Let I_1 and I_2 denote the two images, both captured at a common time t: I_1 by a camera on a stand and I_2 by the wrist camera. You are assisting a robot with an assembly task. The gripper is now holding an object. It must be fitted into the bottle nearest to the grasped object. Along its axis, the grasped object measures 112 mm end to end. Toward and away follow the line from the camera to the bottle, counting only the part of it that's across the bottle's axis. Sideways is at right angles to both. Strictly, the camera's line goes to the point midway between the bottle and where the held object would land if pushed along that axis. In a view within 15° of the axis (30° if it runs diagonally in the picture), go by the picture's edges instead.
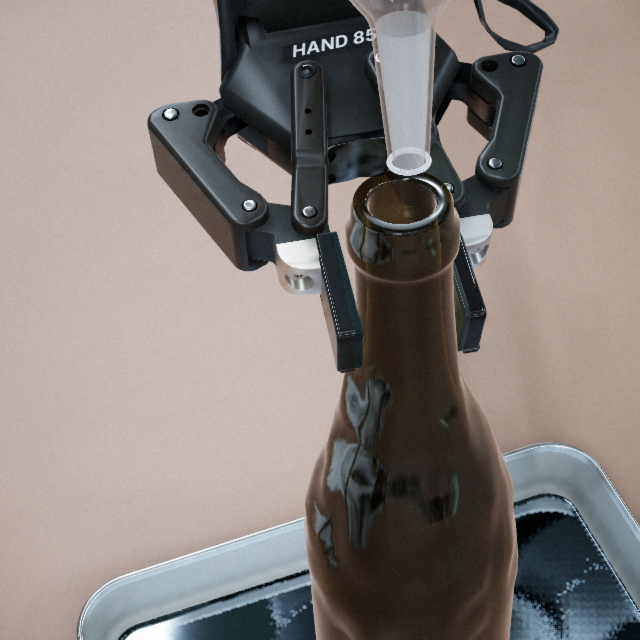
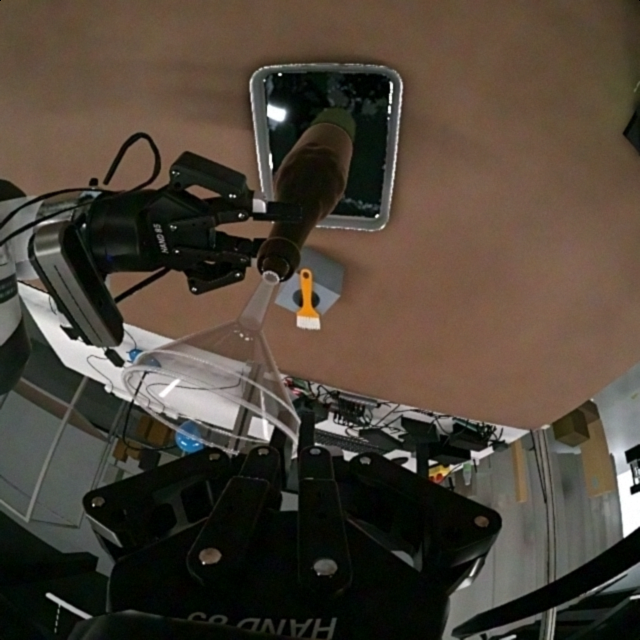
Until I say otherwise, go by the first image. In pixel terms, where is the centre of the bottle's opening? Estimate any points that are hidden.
(401, 200)
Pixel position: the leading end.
(409, 163)
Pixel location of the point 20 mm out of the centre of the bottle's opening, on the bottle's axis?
(400, 142)
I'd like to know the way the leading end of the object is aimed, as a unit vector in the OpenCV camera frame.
[0.08, 0.75, 0.66]
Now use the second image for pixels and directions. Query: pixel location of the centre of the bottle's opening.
(274, 268)
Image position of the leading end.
(271, 277)
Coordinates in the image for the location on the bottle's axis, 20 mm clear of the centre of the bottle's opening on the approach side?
(267, 286)
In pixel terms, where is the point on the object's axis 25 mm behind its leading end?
(259, 302)
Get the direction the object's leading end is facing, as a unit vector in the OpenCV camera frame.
[0.21, -0.74, 0.64]
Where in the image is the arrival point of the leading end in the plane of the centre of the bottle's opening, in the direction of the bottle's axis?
(275, 266)
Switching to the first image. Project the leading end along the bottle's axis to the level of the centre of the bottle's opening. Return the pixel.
(409, 199)
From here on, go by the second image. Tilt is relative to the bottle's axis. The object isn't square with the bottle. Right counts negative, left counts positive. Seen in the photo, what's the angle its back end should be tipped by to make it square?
-4°
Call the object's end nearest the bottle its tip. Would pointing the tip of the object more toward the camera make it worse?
Yes
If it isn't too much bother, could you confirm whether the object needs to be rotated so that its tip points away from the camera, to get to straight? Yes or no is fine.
Yes
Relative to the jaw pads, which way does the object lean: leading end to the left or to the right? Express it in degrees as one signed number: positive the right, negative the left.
12
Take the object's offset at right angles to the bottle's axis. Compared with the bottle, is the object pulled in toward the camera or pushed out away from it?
Pulled in
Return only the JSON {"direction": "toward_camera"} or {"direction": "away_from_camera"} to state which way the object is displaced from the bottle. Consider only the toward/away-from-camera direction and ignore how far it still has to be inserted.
{"direction": "toward_camera"}
